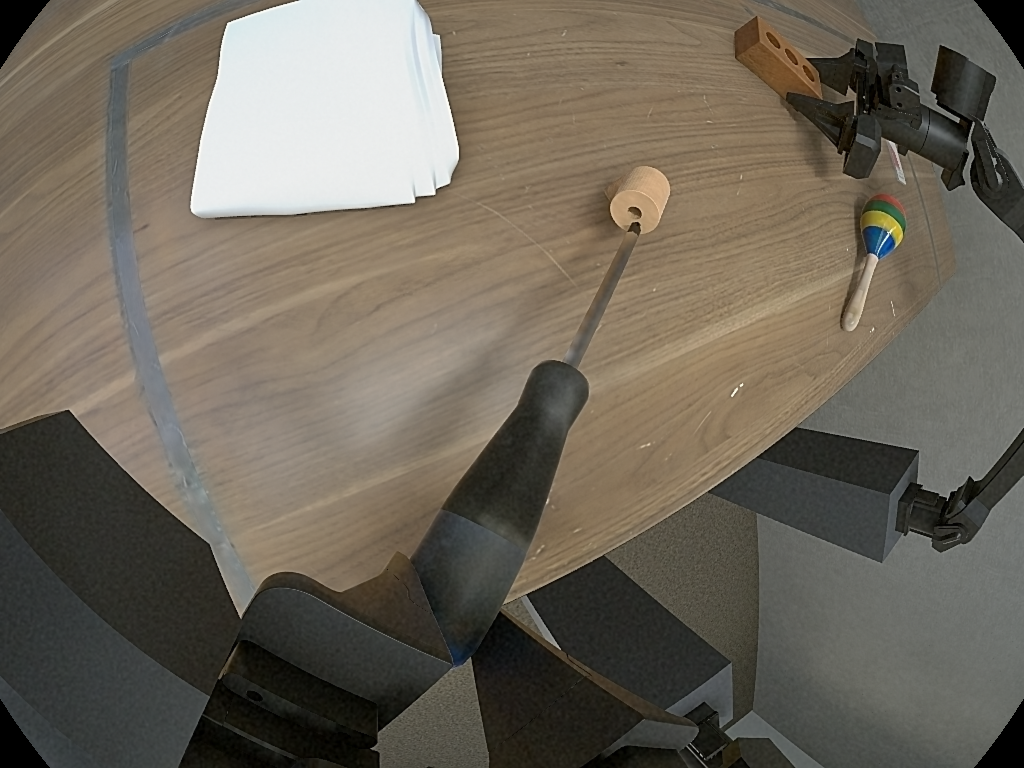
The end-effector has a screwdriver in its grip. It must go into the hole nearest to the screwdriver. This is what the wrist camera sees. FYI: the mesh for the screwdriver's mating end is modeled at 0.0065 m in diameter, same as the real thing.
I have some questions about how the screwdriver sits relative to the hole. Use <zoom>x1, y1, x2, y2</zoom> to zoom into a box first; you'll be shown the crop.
<zoom>590, 190, 690, 290</zoom>
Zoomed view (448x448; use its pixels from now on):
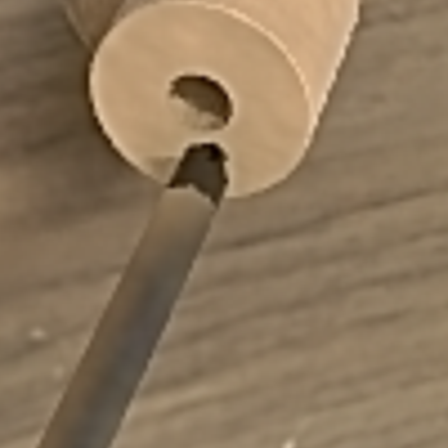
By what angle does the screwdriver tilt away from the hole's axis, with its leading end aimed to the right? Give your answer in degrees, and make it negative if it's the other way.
0
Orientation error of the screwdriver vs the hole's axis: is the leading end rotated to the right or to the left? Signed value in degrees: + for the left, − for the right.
0
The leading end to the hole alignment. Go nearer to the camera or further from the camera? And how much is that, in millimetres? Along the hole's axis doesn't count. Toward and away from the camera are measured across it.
Nearer, 4.6 mm
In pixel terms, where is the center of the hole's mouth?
x=199, y=103
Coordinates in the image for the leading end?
x=214, y=149
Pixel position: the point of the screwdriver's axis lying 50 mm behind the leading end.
x=96, y=401
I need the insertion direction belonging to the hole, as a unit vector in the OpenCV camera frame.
[0.45, -0.77, 0.46]
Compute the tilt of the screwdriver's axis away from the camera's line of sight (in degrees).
35 degrees
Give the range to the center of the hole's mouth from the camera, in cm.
23.0 cm
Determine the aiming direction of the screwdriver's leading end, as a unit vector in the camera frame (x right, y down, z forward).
[0.44, -0.77, 0.46]
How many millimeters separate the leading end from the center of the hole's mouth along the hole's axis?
0.9 mm
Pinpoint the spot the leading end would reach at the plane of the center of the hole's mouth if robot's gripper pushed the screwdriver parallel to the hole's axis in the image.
x=216, y=145
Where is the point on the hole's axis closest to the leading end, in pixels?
x=197, y=106
